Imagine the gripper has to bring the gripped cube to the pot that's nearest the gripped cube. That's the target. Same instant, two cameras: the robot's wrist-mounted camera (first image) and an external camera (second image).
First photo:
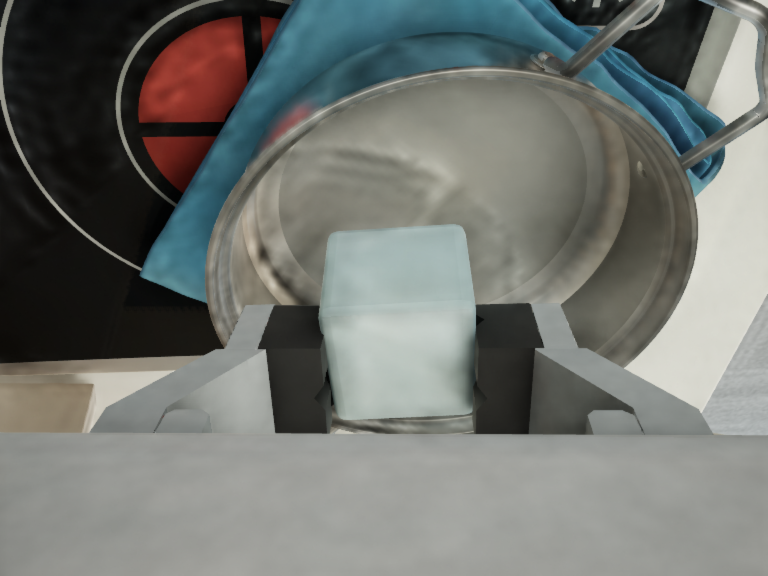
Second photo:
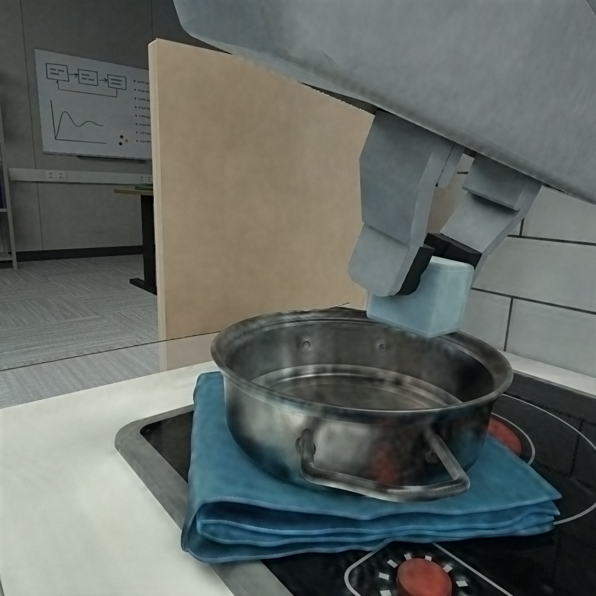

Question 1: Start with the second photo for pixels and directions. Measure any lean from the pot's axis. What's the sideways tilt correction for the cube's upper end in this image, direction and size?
Left, 7°
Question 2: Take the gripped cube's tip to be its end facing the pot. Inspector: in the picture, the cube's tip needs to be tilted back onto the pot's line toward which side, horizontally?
Right
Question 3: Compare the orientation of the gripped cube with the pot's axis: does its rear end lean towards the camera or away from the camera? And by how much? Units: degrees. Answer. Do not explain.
2 degrees away
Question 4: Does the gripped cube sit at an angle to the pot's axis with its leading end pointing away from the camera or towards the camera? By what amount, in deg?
2 degrees towards
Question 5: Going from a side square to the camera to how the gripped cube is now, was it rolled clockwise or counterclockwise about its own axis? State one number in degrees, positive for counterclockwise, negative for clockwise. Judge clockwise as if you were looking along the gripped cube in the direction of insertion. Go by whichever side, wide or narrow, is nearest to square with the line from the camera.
-27
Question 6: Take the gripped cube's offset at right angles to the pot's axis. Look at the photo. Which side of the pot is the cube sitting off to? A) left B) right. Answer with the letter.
B
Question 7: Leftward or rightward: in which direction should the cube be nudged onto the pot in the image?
Leftward
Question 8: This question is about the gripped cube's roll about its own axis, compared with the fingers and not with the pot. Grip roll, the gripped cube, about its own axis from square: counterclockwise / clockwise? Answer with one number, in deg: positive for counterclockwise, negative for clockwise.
3
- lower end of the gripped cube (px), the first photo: (399, 278)
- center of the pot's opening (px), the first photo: (453, 294)
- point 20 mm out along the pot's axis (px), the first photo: (470, 368)
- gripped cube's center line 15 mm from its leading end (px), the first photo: (400, 334)
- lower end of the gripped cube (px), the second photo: (412, 325)
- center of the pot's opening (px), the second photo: (356, 346)
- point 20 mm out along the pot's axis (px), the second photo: (360, 290)
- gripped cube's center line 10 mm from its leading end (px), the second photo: (418, 297)
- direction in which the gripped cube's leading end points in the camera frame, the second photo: [-0.16, 0.96, 0.22]
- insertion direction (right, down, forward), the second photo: [-0.03, 0.97, 0.23]
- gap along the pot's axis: 9 mm
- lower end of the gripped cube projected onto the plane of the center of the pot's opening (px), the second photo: (410, 349)
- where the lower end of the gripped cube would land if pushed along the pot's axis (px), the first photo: (395, 247)
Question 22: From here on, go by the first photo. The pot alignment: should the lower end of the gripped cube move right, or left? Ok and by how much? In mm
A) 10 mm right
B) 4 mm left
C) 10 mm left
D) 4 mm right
A
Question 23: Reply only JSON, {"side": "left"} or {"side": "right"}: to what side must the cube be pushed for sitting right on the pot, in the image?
{"side": "right"}
